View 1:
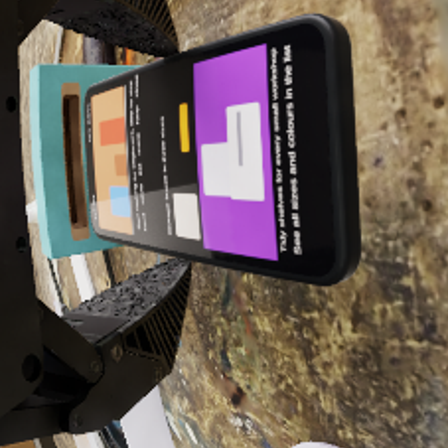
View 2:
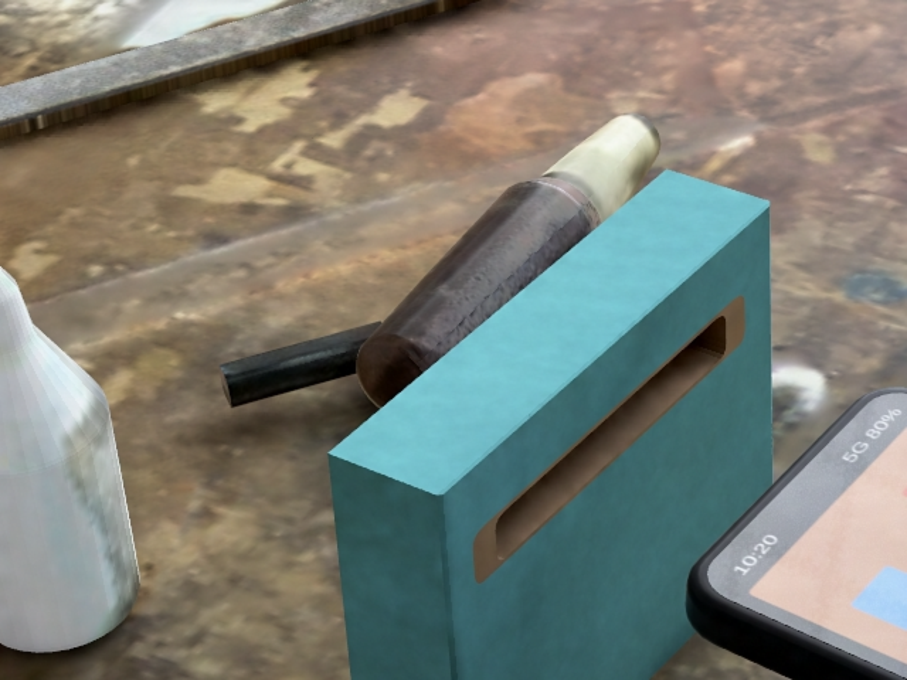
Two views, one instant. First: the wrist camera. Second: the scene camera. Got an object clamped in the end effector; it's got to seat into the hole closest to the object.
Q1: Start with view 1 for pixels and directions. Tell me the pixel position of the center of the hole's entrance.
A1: x=73, y=161

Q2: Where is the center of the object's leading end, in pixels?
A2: x=92, y=162

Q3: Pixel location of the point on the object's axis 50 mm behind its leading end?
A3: x=135, y=159

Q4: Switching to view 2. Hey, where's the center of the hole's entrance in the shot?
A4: x=615, y=433

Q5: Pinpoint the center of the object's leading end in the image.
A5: x=775, y=493

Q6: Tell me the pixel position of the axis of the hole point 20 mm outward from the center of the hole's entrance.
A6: x=700, y=464

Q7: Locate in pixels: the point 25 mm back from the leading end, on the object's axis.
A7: x=889, y=541

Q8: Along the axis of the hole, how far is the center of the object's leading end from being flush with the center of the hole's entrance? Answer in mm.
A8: 37.4 mm

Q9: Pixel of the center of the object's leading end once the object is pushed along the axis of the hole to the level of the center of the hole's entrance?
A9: x=613, y=434

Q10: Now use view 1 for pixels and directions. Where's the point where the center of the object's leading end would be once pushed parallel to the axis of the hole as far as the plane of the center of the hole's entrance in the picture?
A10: x=73, y=162

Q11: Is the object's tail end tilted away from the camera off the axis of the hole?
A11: Yes

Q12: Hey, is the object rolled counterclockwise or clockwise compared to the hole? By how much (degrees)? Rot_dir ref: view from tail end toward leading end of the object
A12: Clockwise, 0.8°

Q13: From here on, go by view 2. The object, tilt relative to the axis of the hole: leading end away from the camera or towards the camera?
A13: Towards

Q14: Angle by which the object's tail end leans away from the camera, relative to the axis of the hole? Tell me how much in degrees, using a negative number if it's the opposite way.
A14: +4.0
